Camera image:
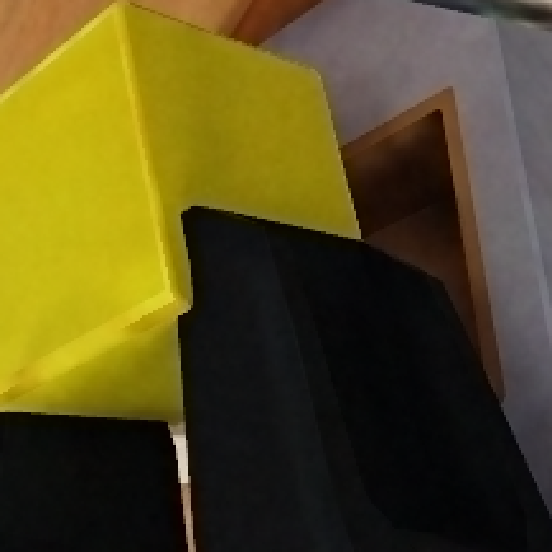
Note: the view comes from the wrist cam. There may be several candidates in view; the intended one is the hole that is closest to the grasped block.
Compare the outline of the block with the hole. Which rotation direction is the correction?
Clockwise
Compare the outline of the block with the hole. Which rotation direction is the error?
Counterclockwise
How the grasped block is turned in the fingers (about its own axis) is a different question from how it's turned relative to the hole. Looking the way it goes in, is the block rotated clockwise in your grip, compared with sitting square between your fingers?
No
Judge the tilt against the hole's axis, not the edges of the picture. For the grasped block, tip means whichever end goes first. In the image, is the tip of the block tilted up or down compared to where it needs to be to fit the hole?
up
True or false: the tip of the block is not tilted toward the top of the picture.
False
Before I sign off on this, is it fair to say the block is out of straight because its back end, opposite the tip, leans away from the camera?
No
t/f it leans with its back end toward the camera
true
